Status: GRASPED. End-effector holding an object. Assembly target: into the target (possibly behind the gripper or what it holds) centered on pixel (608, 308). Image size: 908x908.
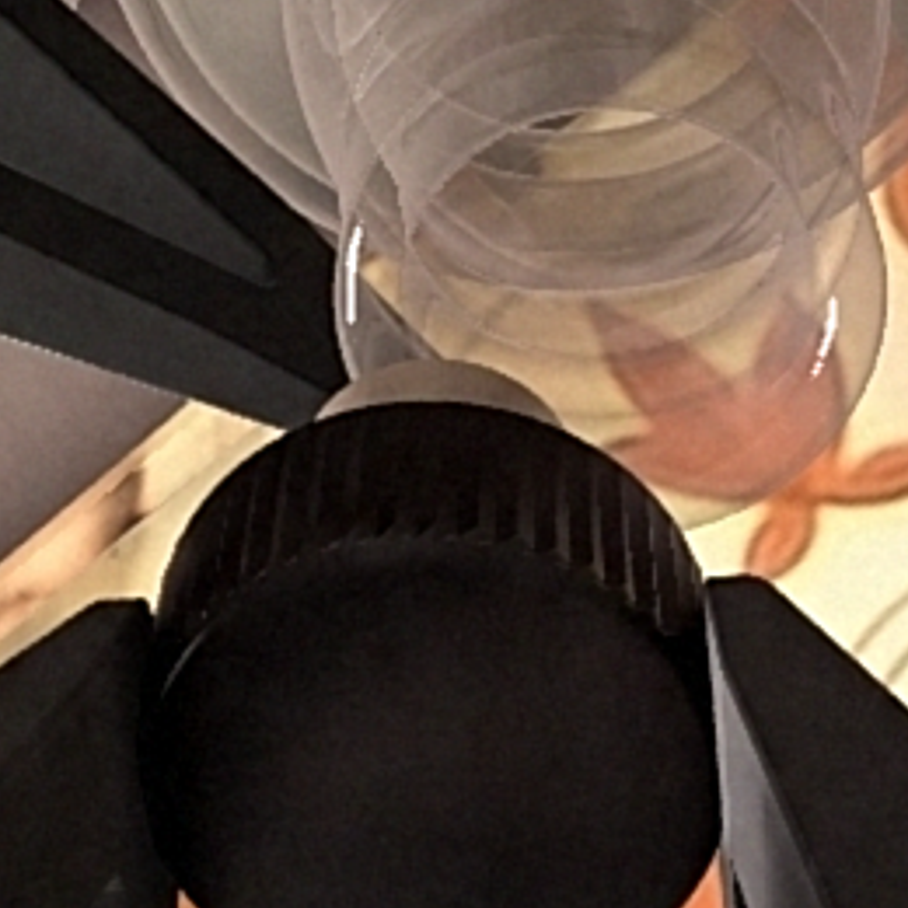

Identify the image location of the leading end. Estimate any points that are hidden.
(438,468)
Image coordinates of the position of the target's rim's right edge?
(824,307)
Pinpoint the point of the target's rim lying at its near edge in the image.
(608,112)
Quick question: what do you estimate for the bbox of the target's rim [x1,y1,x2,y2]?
[397, 113, 821, 492]
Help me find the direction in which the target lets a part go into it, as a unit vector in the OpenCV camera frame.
[0.10, -0.36, 0.93]
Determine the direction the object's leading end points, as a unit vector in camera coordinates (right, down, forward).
[0.09, -0.42, 0.90]
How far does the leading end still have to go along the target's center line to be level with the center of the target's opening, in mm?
1.1 mm
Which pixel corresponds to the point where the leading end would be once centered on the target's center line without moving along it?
(609,317)
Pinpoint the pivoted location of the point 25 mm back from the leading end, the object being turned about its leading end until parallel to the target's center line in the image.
(426,729)
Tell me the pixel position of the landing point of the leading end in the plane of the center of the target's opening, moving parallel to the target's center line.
(439,458)
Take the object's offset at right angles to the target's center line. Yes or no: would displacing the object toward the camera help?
Yes
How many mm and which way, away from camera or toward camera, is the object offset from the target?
9.2 mm away from the camera.
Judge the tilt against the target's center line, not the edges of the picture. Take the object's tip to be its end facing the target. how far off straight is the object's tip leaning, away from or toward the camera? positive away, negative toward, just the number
-4°
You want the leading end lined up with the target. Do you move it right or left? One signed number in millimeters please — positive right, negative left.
9.5
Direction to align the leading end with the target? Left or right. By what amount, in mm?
Right, 9.5 mm
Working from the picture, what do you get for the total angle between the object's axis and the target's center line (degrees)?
4°
